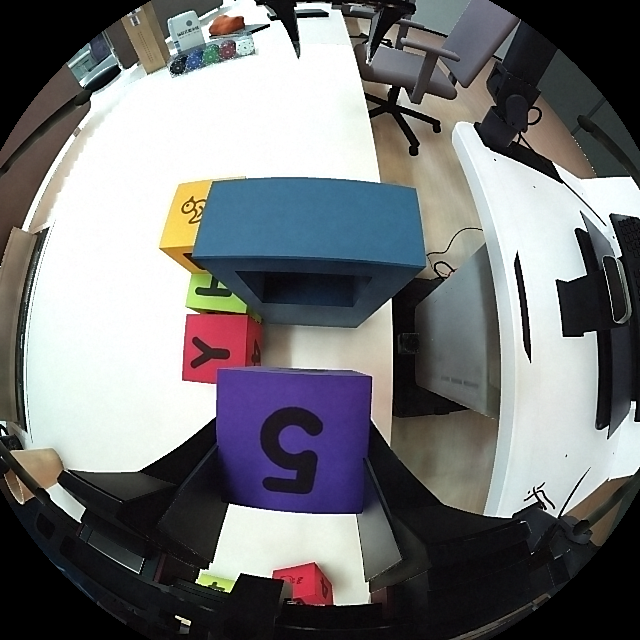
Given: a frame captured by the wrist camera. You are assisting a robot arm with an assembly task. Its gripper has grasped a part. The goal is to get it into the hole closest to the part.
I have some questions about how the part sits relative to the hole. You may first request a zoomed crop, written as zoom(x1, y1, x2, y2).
zoom(150, 180, 470, 500)
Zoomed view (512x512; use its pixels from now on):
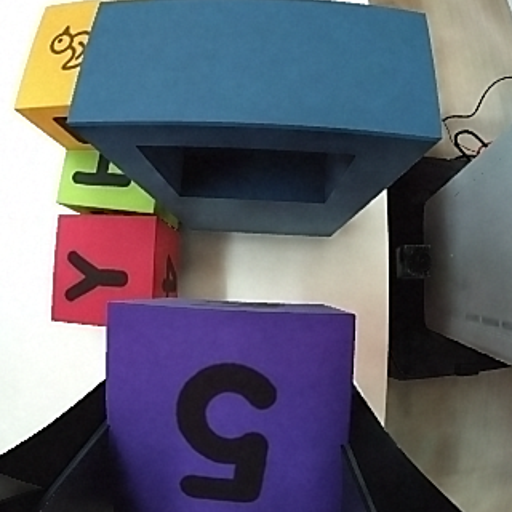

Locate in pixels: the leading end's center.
x=238, y=304

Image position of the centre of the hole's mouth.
x=248, y=179

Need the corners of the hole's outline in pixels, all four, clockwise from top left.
x=135, y=145, x=356, y=154, x=324, y=203, x=179, y=196

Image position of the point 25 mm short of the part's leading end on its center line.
x=235, y=399

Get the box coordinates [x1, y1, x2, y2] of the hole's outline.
[135, 145, 356, 203]

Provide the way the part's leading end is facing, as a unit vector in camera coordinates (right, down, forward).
[0.03, -0.99, 0.16]

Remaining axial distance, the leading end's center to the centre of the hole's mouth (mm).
34.9 mm

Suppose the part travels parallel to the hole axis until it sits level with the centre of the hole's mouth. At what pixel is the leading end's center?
x=246, y=171

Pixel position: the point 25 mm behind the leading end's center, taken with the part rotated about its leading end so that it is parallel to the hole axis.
x=234, y=399

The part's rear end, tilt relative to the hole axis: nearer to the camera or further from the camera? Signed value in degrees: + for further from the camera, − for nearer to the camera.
0

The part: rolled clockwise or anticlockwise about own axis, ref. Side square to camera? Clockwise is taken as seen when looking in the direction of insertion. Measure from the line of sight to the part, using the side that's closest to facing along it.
Anticlockwise

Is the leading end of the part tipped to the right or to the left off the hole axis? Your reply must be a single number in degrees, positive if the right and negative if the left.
-1

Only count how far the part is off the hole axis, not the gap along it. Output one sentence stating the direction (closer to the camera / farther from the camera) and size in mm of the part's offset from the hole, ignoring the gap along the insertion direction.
The part is 7.4 mm closer to the camera.

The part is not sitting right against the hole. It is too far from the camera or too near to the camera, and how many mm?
Too near to the camera, by 7.4 mm.

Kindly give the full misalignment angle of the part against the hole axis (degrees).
1
